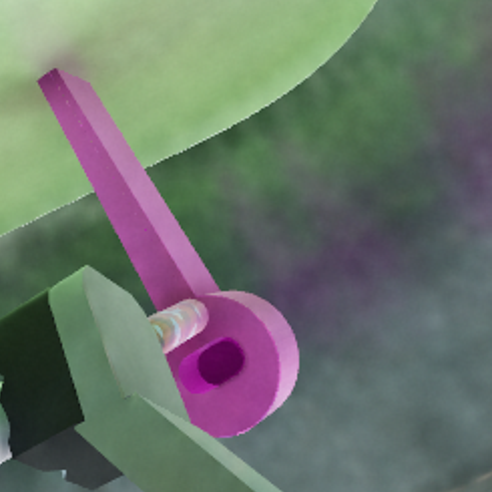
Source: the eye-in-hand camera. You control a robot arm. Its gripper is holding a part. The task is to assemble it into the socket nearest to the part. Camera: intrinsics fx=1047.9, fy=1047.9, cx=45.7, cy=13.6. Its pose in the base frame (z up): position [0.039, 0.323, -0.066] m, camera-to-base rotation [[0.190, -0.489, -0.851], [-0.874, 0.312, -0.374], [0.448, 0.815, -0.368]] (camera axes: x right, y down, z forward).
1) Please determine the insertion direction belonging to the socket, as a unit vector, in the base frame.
[-0.80, -0.60, 0.00]
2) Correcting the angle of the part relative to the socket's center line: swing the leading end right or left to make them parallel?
right
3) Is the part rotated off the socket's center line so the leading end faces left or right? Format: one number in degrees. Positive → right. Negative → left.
-2
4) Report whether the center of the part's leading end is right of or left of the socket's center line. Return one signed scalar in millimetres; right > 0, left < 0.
-6.2
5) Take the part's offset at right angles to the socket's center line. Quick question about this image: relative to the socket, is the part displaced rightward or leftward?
It's displaced leftward.
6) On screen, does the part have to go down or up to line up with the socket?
Down
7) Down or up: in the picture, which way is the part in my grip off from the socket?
up
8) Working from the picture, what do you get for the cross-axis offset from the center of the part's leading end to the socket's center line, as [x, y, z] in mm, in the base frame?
[0.9, -1.2, 10.2]
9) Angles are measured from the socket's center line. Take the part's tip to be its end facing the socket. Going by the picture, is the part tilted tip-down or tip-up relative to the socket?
tip-up
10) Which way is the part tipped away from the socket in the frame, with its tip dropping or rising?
rising
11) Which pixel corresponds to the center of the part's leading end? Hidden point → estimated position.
[179, 323]
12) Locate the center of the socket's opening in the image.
[211, 365]
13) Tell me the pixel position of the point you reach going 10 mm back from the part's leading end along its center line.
[168, 329]
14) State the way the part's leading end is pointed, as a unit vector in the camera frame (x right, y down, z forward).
[0.34, 0.15, 0.93]
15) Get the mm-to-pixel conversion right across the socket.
4.8
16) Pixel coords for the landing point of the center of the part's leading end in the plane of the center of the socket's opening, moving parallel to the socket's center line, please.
[180, 323]
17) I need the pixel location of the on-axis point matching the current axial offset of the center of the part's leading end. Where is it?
[209, 366]
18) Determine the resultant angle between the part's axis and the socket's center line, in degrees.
4
